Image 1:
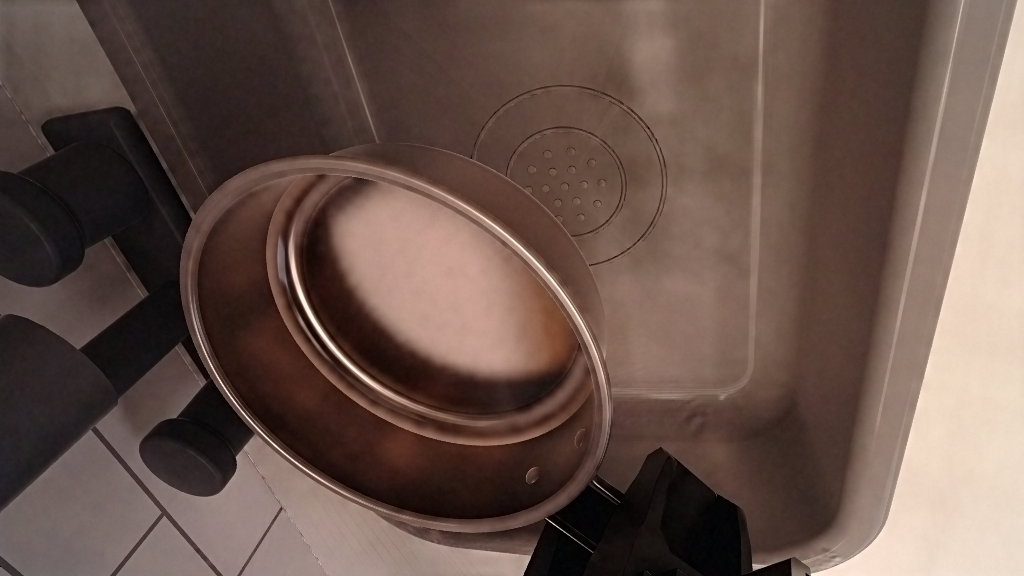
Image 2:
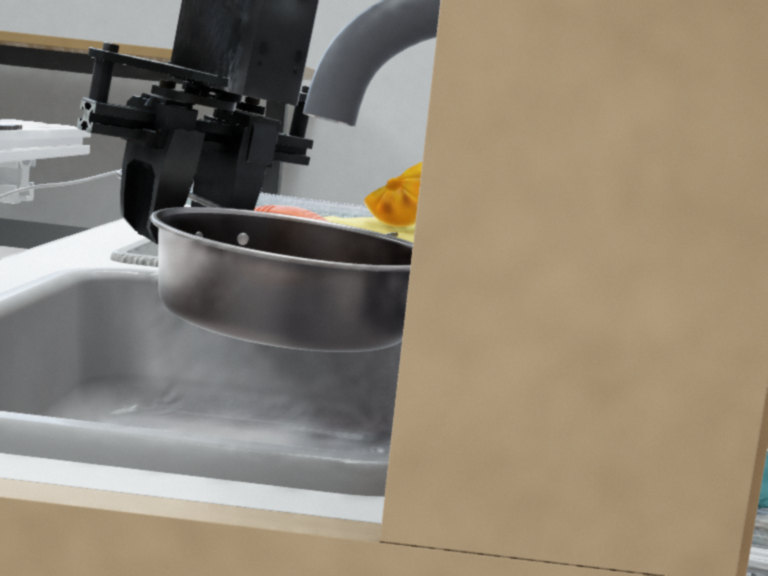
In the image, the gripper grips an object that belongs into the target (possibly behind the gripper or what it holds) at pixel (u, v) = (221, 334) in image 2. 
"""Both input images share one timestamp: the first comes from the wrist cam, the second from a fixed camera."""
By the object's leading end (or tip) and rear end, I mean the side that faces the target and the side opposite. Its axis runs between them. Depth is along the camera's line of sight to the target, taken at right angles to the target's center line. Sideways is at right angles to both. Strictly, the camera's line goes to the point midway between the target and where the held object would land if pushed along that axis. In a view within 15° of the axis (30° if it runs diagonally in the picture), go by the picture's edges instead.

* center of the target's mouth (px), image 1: [526, 288]
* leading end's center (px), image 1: [436, 304]
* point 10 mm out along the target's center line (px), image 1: [518, 312]
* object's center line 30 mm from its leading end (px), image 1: [380, 386]
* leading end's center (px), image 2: [285, 320]
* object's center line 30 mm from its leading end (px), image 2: [298, 234]
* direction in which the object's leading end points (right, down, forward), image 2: [-0.16, 0.97, 0.18]
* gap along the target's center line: 7.6 mm
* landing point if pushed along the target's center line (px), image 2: [283, 342]
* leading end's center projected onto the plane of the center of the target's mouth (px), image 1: [446, 286]

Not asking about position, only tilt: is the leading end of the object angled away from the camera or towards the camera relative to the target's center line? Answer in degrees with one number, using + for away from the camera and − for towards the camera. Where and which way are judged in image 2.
2

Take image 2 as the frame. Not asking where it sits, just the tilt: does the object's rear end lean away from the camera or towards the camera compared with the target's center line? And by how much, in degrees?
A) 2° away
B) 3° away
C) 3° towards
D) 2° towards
D

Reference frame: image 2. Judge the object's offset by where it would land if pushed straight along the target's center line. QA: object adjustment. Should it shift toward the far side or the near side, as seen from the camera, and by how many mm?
Far side, 4.6 mm

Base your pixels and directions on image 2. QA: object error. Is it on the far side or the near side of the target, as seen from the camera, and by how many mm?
Near side, 4.6 mm

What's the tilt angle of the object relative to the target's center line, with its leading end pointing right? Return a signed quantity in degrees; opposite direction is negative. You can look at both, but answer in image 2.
-3

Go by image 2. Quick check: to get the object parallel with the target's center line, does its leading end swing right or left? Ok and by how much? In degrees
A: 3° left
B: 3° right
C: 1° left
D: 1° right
B

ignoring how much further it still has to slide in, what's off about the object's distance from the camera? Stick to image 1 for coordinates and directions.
it's too far
